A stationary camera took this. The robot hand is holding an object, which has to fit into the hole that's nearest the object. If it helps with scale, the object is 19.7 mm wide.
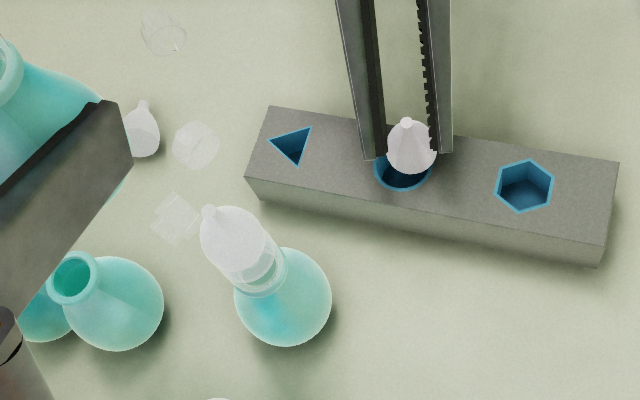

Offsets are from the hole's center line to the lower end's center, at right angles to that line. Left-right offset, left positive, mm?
-4.6 mm
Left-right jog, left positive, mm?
4.6 mm
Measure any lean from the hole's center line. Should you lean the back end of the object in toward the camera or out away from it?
away
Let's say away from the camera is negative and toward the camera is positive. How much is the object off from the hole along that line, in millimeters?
-3.1 mm
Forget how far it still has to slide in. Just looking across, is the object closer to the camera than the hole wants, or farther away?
farther away
